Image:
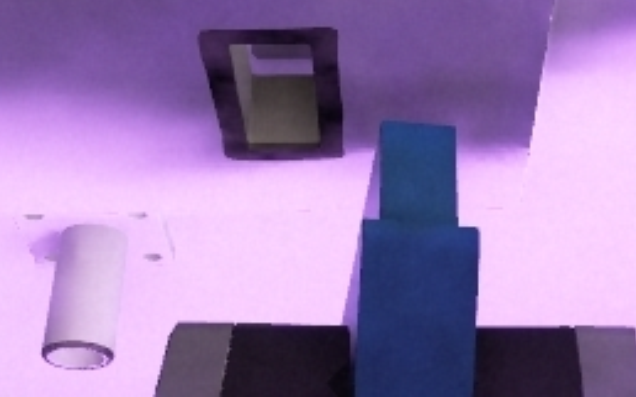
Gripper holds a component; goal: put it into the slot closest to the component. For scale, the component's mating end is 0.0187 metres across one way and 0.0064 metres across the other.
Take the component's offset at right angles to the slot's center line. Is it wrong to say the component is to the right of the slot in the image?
No
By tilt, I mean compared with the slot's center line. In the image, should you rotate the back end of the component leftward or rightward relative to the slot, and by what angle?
Rightward, 2°
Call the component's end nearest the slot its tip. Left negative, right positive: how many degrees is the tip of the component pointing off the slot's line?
2°
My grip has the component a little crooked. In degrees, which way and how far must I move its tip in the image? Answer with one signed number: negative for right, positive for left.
2°
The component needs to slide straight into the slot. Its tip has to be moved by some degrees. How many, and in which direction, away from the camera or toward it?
8 degrees, toward the camera.
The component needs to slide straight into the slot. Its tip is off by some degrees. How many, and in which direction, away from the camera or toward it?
8 degrees, away from the camera.
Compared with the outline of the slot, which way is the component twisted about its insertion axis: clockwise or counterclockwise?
It's twisted clockwise.
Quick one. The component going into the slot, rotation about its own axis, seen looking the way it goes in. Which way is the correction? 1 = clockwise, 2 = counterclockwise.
2
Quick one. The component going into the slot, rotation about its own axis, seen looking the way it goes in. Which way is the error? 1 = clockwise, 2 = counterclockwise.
1
